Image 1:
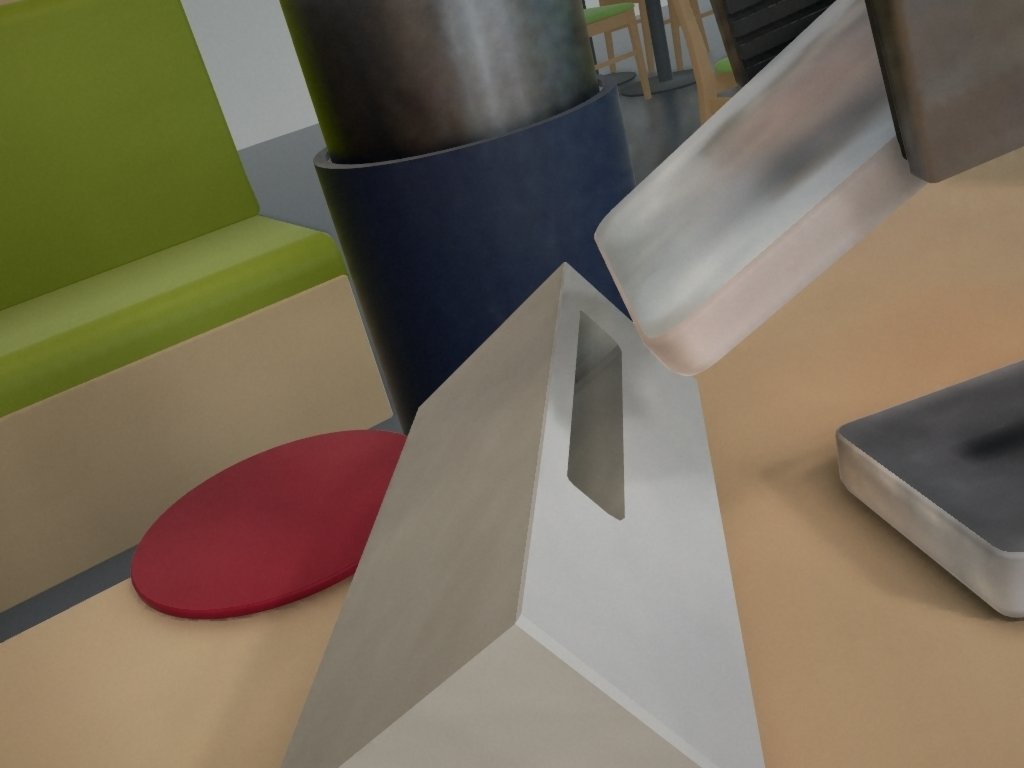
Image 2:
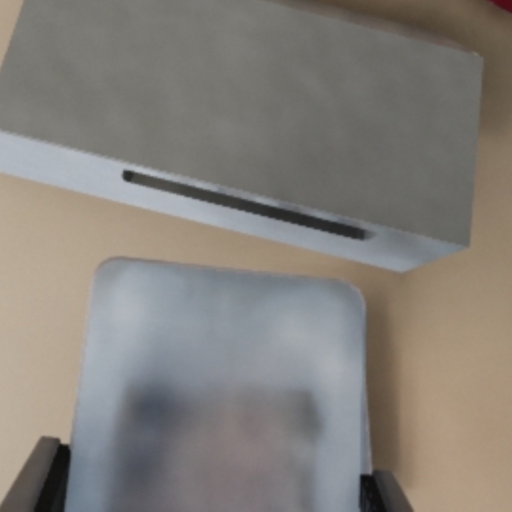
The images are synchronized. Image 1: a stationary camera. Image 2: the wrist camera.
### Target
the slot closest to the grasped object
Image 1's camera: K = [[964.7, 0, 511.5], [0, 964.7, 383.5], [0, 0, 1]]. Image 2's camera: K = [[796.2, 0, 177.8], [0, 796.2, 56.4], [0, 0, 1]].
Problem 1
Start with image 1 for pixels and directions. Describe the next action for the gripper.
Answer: Swing the grasped object's rear end 8 degrees to the near side, pivoting on its leading end. Twist it 5 degrees clockwise, as seen from its rear end. Move the grasped object 9.4 mm toward the bottom of the picture and 6.4 mm to the far side. Then push it straight in.
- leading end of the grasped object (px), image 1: [628, 298]
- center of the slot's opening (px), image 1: [599, 400]
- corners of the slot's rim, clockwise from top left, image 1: [580, 309], [621, 346], [625, 527], [566, 479]
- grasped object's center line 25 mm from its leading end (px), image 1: [747, 191]
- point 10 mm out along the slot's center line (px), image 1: [639, 364]
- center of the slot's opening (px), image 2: [247, 206]
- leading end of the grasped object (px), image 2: [229, 268]
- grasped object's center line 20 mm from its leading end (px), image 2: [222, 360]
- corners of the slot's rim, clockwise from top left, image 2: [123, 168], [381, 233], [365, 241], [120, 180]
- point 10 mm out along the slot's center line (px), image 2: [240, 245]
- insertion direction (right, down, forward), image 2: [0.22, -0.89, 0.40]
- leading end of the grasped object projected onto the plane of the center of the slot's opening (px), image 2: [243, 193]
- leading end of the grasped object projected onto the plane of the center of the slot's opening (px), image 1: [552, 369]
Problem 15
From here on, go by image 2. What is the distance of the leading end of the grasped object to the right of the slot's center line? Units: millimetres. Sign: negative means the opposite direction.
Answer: -1.6
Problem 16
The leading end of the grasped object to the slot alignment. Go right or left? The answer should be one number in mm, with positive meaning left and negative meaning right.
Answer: -1.6
